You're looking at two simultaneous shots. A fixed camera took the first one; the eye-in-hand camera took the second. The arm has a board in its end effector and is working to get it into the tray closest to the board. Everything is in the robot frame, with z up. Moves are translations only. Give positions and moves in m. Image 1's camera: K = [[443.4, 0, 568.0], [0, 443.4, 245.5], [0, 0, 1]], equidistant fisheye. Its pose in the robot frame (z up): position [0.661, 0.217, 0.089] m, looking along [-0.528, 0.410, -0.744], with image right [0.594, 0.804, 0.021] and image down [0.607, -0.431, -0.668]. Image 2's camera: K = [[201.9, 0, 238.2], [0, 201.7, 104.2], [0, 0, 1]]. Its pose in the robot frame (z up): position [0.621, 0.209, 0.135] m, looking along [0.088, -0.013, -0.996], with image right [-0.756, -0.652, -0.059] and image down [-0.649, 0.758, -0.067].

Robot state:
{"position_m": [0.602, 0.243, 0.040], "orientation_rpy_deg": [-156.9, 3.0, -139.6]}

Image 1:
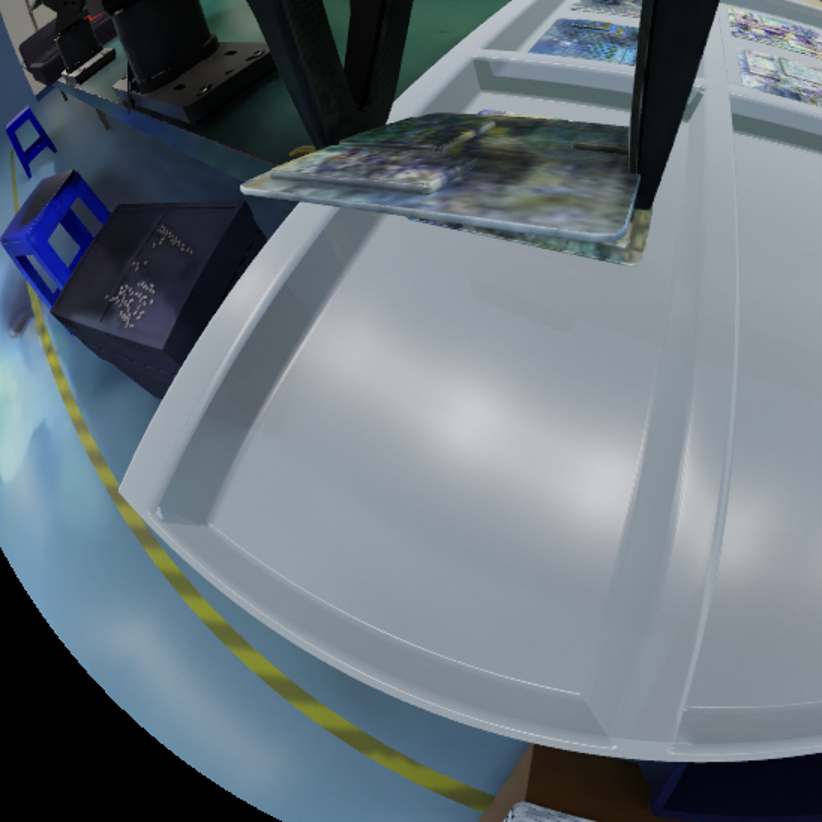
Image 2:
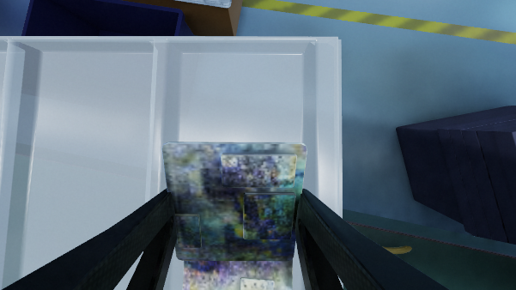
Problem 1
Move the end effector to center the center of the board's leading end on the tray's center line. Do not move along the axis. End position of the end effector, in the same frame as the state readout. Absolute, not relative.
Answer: [0.603, 0.243, 0.040]
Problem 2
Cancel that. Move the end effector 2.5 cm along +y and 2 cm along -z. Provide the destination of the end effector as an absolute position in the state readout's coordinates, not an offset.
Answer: [0.602, 0.268, 0.020]
